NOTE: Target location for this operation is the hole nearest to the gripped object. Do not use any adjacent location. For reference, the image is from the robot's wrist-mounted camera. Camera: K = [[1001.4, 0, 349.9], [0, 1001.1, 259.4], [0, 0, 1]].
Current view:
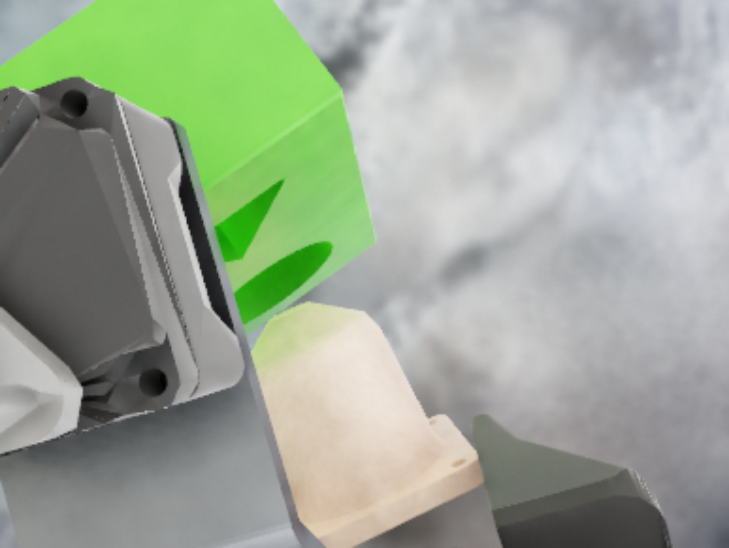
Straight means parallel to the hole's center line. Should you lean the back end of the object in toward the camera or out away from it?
toward
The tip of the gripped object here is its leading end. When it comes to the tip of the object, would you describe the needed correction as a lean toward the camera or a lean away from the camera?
Away
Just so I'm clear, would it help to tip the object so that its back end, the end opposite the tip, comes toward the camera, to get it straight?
Yes
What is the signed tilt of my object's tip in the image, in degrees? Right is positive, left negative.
10°
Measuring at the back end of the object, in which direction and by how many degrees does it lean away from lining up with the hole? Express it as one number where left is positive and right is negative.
+10°
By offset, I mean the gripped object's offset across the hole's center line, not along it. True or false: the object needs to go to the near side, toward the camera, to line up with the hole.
False
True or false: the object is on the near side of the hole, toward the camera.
True
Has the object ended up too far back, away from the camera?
No
